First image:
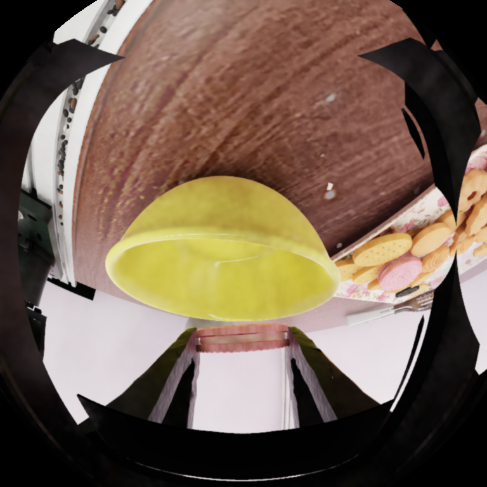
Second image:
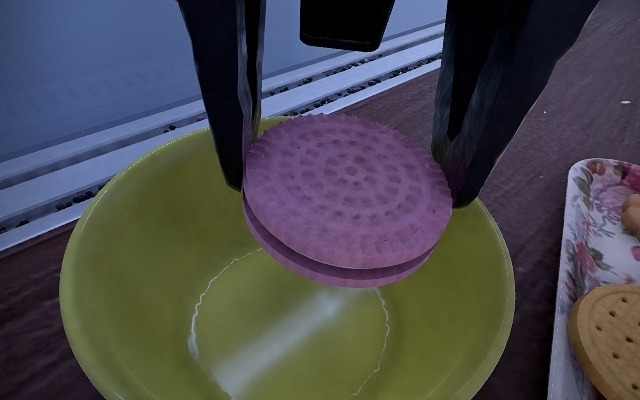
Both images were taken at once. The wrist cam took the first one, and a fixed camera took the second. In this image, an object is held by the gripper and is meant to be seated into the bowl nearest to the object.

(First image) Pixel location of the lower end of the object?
[241, 329]
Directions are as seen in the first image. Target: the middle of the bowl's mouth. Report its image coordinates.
[221, 301]
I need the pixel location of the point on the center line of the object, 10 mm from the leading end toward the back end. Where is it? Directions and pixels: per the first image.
[242, 348]
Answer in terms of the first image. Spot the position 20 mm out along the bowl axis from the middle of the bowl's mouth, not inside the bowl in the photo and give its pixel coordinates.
[218, 340]
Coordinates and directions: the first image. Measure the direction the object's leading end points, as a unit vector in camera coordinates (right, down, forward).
[-0.07, -0.86, 0.50]
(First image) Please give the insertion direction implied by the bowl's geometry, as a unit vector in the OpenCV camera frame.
[0.02, -0.84, 0.55]
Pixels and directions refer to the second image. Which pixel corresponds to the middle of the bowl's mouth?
[297, 222]
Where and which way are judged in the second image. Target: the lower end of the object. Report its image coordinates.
[341, 206]
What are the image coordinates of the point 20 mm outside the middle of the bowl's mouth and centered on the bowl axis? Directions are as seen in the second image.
[300, 164]
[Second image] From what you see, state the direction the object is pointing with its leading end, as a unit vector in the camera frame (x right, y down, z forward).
[-0.16, 0.70, 0.69]
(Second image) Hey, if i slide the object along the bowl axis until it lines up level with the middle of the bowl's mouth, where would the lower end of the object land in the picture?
[335, 243]
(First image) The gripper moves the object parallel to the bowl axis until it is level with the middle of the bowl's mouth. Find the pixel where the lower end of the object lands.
[242, 305]
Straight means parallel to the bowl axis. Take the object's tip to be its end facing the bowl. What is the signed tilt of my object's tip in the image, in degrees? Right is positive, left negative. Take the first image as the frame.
-5°
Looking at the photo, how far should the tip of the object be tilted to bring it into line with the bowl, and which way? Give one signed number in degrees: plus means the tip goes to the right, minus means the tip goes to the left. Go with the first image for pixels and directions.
5°
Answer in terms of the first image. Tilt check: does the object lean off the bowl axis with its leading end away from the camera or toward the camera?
toward
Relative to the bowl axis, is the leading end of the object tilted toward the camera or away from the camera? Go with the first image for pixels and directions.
toward
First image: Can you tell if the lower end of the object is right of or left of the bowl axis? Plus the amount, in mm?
right, 11.1 mm
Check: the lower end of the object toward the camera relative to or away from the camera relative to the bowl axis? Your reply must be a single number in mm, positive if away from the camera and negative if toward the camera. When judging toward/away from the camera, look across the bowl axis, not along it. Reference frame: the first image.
+5.9
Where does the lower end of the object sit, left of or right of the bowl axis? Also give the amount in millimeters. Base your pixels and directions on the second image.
right, 10.9 mm
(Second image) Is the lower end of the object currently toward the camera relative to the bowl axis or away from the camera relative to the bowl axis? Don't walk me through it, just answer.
toward
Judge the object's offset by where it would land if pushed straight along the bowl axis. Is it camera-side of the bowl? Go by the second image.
Yes.
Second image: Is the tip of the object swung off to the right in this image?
No.
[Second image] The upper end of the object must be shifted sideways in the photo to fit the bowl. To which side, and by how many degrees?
Left, 5°
